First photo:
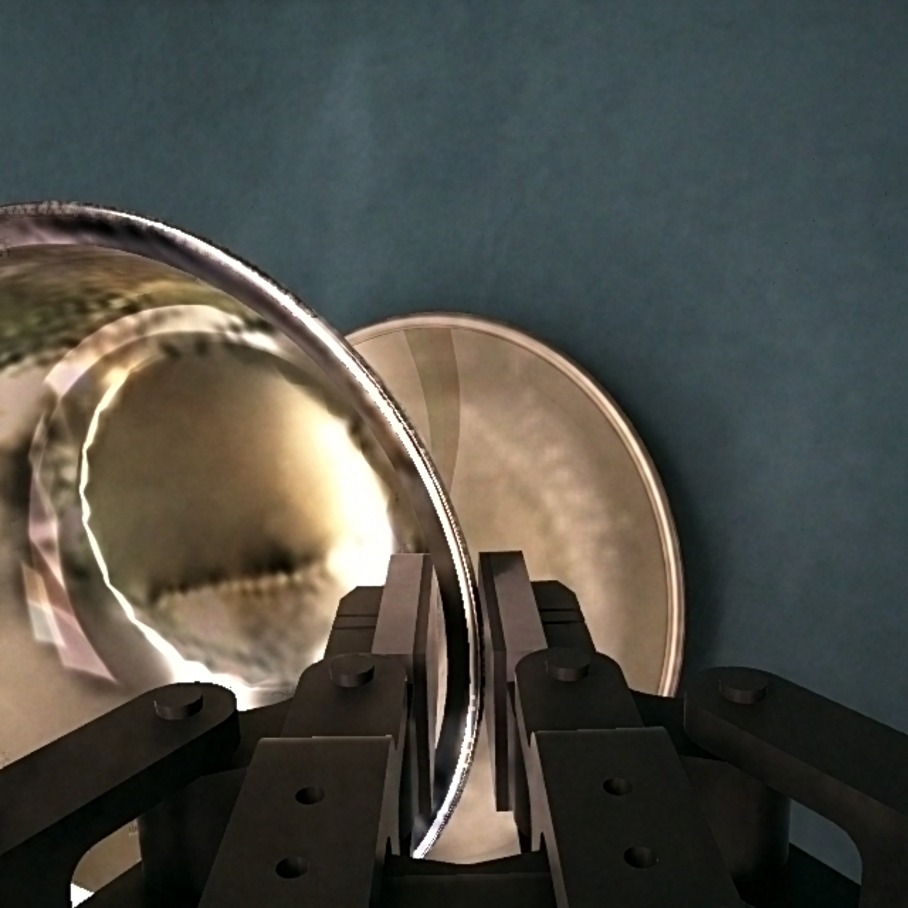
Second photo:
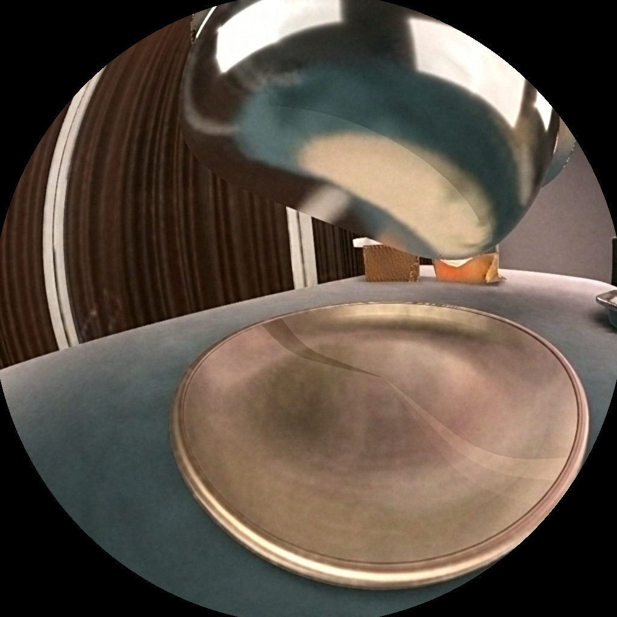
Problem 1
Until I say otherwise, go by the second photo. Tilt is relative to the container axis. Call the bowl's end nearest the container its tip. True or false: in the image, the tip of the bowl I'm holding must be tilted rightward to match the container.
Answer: True

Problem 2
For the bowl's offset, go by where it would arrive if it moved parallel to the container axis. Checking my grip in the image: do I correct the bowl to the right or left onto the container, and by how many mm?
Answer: Right, 17.1 mm
